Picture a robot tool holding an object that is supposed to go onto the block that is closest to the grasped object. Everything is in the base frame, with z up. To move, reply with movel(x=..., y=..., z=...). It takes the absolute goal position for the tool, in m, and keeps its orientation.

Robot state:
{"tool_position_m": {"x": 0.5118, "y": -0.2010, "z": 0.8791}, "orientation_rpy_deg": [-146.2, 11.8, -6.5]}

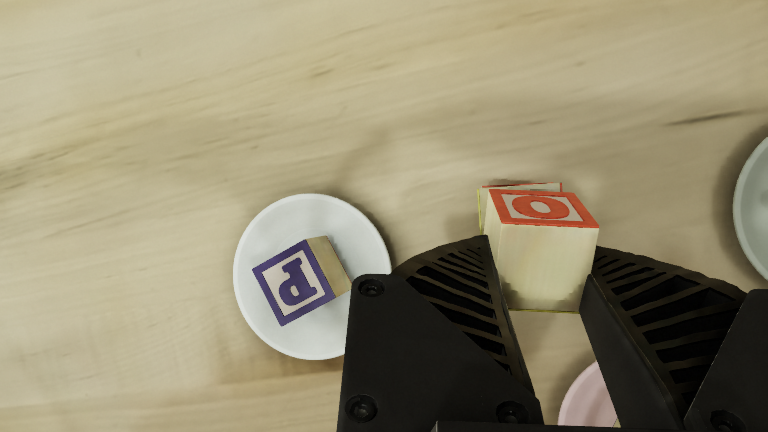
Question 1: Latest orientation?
[-146.2, 11.8, -6.5]
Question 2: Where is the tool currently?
{"x": 0.5118, "y": -0.2010, "z": 0.8791}
